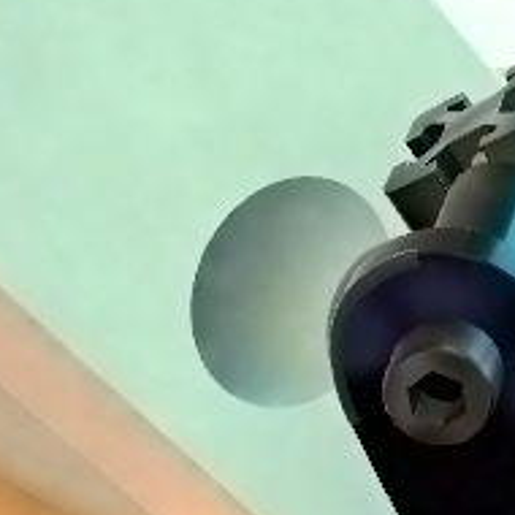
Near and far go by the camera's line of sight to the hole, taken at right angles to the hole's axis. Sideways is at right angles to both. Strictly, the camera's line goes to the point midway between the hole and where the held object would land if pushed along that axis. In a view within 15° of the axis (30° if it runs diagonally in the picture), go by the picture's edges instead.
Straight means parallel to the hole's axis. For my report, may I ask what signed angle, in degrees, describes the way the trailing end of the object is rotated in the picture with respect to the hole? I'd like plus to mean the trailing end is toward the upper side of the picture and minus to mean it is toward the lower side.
+12°
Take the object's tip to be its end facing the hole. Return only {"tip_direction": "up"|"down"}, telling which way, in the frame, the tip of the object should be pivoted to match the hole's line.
{"tip_direction": "up"}
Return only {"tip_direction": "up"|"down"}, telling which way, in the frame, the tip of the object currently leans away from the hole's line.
{"tip_direction": "down"}
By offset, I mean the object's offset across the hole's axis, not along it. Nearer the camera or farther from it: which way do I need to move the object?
Farther from it.
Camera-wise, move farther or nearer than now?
Farther
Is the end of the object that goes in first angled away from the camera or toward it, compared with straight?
toward
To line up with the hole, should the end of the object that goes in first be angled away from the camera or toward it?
away
